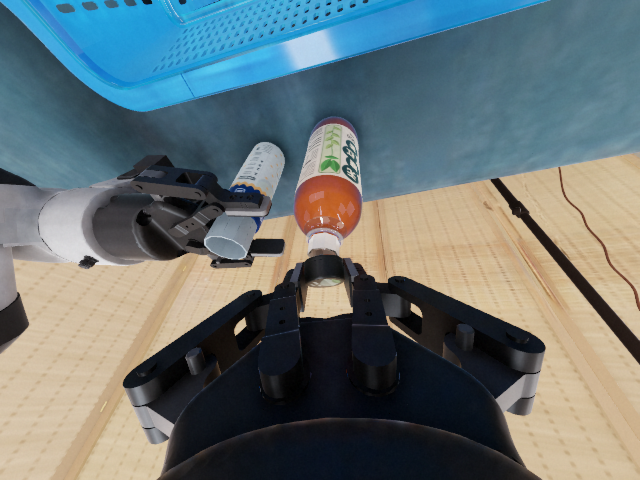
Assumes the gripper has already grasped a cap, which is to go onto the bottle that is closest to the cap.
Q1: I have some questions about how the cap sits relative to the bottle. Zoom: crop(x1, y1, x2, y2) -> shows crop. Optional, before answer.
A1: crop(280, 220, 380, 320)
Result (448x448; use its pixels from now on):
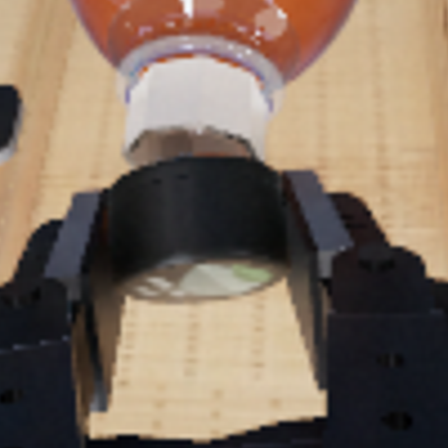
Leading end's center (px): (193, 187)
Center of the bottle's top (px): (193, 163)
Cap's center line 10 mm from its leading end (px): (199, 242)
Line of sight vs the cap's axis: 69°
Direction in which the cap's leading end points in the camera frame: [-0.09, -0.88, 0.46]
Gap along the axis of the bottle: 3.9 mm
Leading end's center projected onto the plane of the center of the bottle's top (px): (195, 169)
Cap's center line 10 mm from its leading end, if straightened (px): (188, 239)
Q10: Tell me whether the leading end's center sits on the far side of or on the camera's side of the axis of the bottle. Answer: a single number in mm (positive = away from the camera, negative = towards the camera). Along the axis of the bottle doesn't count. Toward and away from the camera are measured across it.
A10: 1.9
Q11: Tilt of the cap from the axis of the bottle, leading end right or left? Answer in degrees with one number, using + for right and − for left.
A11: -10
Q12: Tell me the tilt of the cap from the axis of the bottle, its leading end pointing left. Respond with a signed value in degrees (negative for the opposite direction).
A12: 10
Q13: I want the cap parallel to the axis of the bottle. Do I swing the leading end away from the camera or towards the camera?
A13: Away
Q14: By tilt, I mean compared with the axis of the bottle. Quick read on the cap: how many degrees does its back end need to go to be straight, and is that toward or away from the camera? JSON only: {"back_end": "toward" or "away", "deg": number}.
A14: {"back_end": "toward", "deg": 9}
